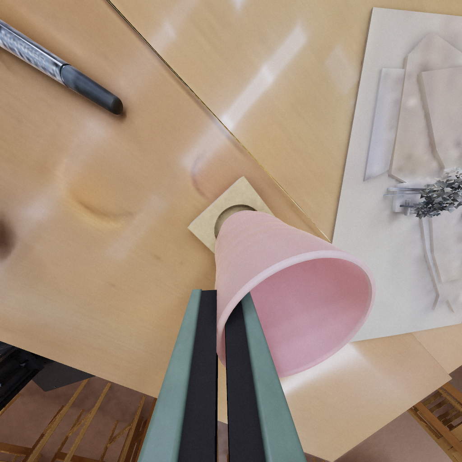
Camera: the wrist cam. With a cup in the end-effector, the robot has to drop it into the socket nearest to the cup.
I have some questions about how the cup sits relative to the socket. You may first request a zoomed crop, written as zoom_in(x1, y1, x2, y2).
zoom_in(180, 150, 390, 360)
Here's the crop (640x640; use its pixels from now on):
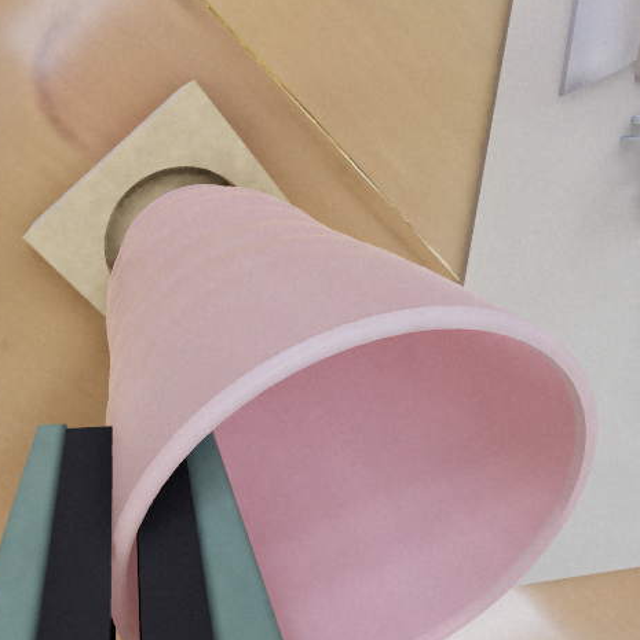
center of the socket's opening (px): (183, 245)
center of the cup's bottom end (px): (197, 263)
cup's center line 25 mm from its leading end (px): (219, 293)
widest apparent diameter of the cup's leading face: 160 px
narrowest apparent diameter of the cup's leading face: 141 px
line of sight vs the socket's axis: 18°
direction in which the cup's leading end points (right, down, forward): [-0.19, -0.35, 0.92]
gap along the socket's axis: 18 mm
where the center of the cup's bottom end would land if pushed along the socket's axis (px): (188, 250)
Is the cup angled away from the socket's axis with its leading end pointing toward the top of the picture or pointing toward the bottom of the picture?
up
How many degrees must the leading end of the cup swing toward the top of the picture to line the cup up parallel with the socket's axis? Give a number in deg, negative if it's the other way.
-5
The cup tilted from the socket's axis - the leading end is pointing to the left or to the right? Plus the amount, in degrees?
4° left
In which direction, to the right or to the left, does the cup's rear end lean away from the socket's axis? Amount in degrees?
4° right
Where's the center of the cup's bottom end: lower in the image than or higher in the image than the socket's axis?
lower
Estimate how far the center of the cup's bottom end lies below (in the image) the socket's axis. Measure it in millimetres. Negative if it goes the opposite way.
2
